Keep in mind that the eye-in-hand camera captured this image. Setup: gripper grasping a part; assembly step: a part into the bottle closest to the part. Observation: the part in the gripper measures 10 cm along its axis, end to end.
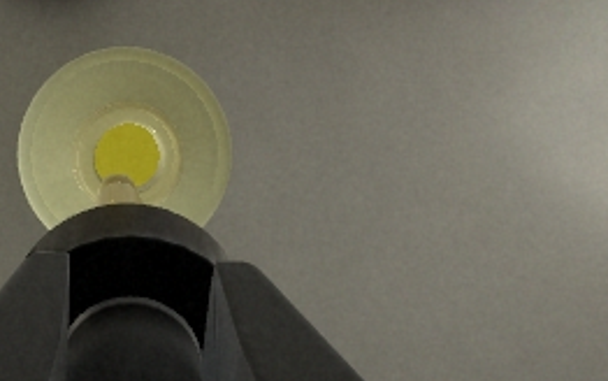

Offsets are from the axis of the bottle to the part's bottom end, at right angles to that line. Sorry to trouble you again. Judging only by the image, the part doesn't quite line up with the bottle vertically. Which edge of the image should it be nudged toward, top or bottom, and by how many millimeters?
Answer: Top, 4.5 mm

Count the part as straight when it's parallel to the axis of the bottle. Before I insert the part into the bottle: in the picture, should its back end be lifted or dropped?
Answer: Lifted

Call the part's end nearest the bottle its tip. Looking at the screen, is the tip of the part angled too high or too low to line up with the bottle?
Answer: Too high

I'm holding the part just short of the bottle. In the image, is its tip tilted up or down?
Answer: Up

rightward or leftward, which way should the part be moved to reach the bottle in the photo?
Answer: rightward

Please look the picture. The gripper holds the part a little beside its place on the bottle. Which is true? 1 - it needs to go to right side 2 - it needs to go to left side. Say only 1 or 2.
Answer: 1
